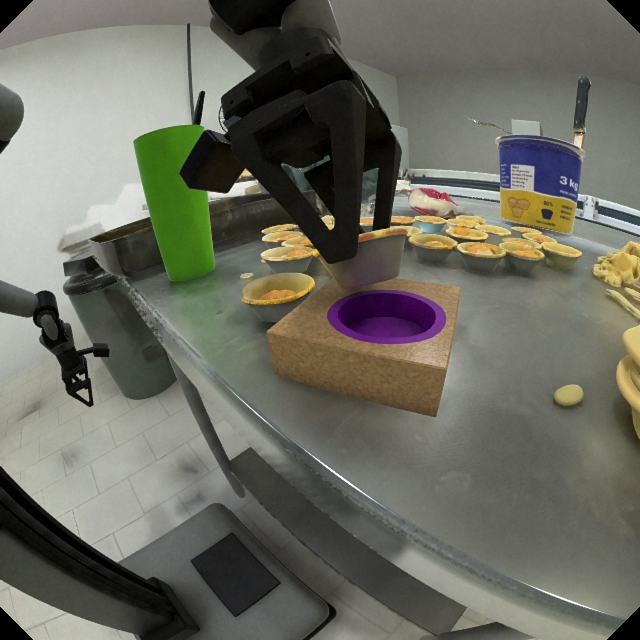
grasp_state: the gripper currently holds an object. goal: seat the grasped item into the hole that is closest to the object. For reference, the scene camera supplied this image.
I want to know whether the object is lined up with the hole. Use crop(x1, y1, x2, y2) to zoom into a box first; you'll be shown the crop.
crop(280, 220, 460, 400)
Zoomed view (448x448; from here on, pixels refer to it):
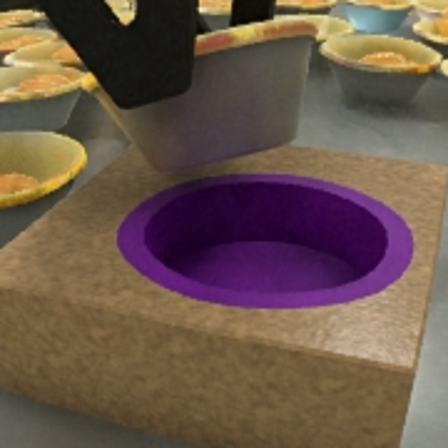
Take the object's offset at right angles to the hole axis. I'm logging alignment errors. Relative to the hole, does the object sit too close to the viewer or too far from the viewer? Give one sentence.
It sits too far from the viewer.
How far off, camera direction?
15.7 mm too far from the camera.
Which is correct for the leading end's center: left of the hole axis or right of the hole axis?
left
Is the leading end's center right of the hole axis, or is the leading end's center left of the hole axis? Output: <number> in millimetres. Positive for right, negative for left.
-8.4
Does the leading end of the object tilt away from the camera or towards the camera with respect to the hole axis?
towards
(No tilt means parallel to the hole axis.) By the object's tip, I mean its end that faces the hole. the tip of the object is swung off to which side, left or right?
right
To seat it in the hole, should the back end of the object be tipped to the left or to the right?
right
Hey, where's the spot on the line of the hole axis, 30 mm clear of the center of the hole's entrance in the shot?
[268, 85]
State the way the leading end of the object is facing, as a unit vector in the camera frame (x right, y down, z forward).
[0.25, 0.96, 0.09]
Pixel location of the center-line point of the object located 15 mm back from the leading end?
[209, 91]
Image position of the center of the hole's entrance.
[266, 230]
